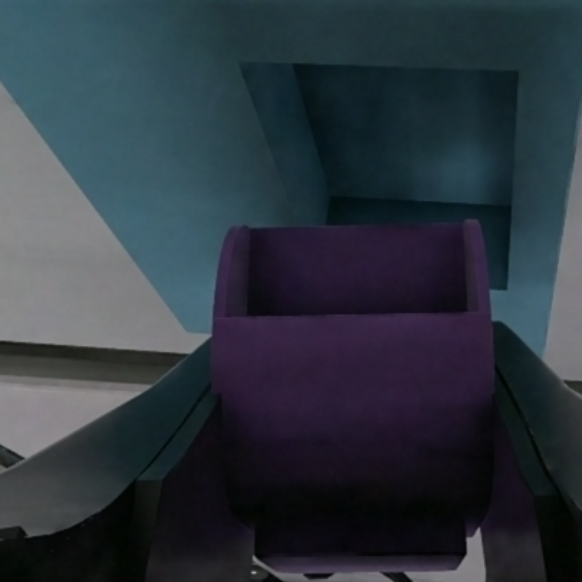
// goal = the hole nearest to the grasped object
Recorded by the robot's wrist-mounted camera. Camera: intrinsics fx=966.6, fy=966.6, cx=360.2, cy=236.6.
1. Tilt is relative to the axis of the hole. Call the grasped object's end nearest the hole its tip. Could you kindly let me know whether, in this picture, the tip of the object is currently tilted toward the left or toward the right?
The tip is tilted toward the left.
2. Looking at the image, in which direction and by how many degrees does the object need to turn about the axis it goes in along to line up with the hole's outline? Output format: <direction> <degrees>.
counterclockwise 4
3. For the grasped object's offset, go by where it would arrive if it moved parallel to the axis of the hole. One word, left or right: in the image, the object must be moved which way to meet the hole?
right
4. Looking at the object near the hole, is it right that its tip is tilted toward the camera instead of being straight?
Yes
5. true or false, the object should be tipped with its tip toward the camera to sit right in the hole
false
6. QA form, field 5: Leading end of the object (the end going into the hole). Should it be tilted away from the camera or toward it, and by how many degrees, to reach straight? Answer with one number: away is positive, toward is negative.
3°
